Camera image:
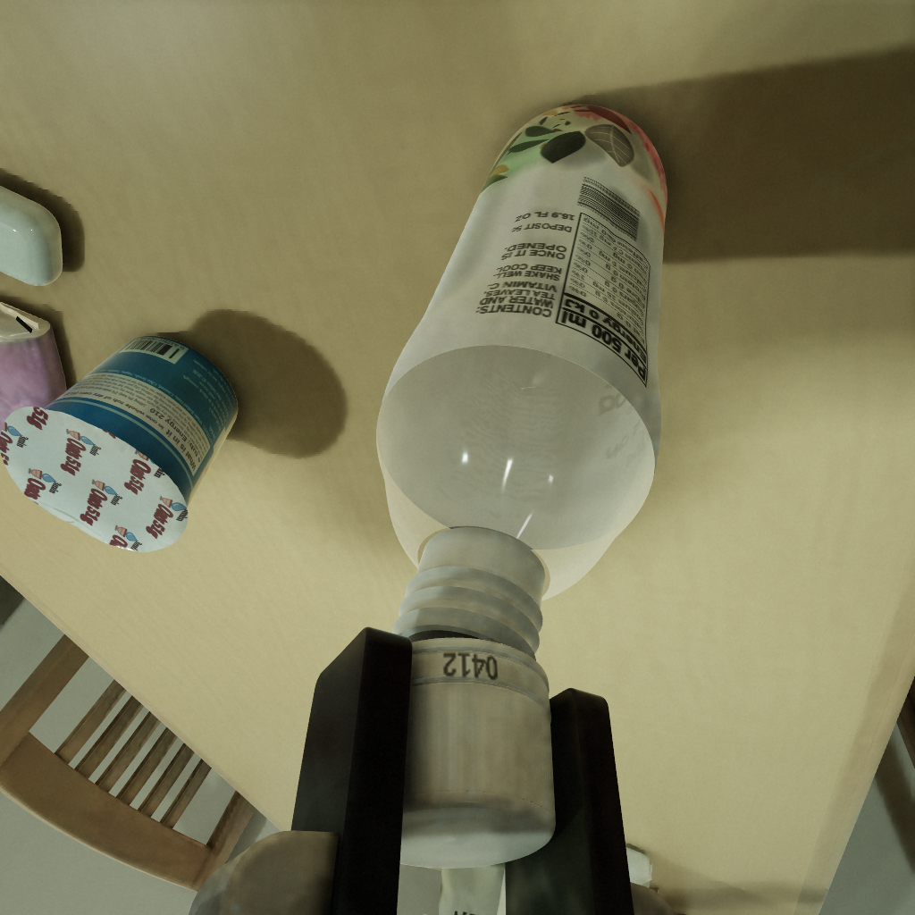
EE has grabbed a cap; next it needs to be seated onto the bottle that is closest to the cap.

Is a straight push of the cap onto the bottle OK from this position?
No. Swing the cap's back end 14° left and 3° away from the camera, pivoting on its leading end. Move the cap 3.3 mm away from the camera. Then slide it straight on.
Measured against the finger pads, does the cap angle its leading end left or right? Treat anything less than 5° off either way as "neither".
neither
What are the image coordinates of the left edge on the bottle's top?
(391, 645)
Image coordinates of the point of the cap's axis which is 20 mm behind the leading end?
(453, 814)
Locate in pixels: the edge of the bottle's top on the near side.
(468, 629)
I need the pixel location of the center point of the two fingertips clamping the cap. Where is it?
(463, 684)
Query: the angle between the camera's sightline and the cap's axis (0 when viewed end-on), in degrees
63°
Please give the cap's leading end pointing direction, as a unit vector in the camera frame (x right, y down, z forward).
[-0.02, -0.69, 0.72]
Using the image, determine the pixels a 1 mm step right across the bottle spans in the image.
5.6
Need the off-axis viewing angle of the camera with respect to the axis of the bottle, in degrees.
63°
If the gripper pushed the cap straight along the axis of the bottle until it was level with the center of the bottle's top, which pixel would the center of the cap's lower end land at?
(460, 655)
